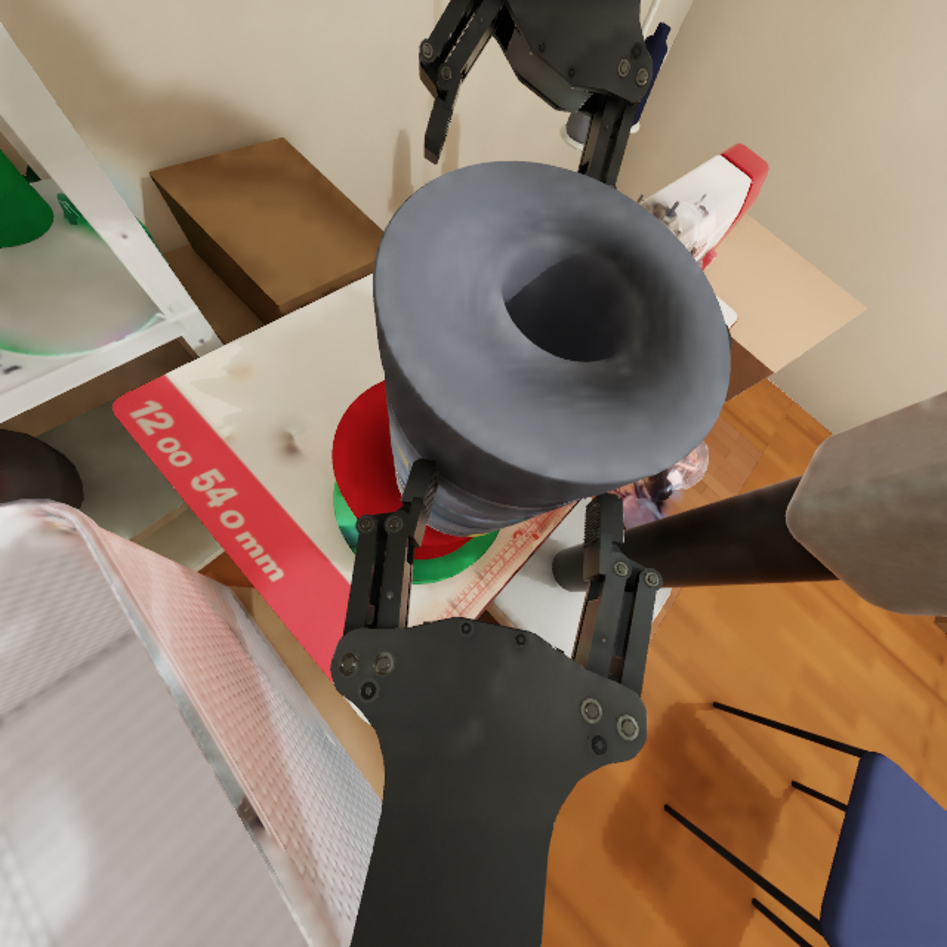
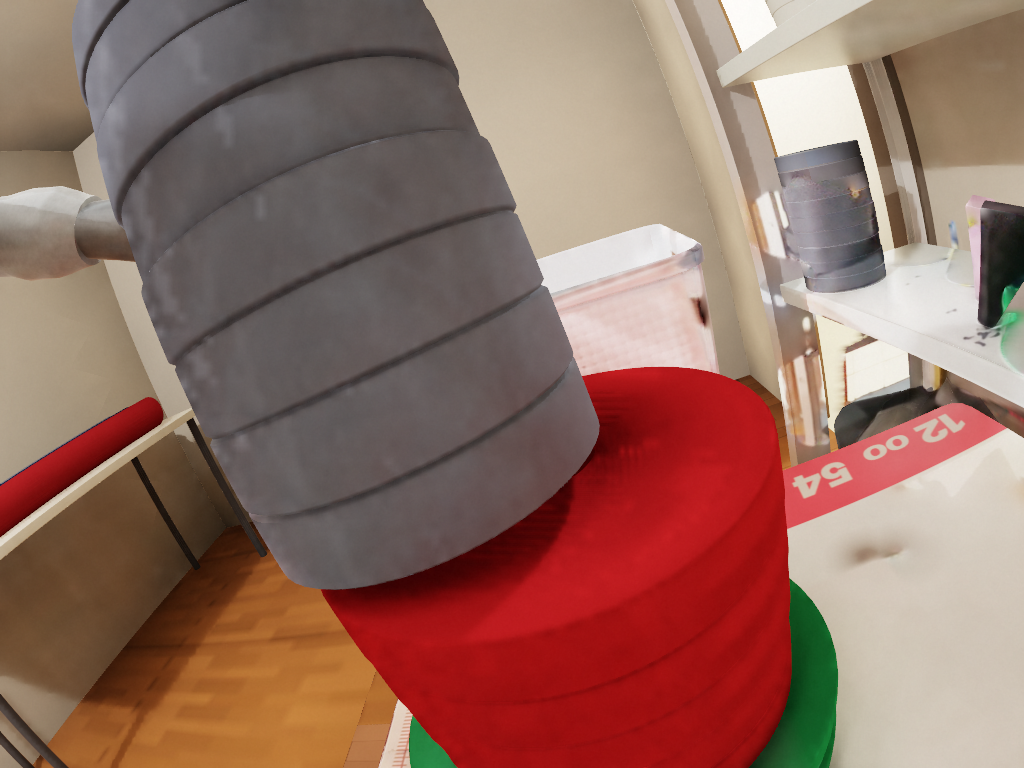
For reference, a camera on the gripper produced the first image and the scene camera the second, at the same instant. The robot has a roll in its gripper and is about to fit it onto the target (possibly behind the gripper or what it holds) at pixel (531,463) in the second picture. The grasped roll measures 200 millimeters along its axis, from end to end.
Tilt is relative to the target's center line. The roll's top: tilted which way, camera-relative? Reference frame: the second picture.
Away from the camera.
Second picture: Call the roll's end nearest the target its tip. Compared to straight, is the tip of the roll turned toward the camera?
Yes
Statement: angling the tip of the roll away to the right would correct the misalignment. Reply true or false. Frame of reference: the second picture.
false
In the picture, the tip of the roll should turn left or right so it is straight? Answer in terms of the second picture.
left
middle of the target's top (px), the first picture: (431, 450)
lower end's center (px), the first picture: (465, 467)
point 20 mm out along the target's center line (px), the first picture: (434, 441)
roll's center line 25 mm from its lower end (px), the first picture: (471, 459)
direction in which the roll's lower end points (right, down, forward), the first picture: [-0.20, 0.27, 0.94]
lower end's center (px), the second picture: (435, 483)
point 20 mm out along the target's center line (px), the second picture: (513, 414)
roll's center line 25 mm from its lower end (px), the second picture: (404, 421)
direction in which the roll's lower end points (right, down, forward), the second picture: [0.38, 0.90, 0.21]
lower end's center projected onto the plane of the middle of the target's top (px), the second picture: (442, 499)
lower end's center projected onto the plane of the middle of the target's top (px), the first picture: (464, 470)
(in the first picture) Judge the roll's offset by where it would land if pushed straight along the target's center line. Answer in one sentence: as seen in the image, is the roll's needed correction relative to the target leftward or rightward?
Its needed correction is leftward.
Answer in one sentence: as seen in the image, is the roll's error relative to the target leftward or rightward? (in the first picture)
Its error is rightward.
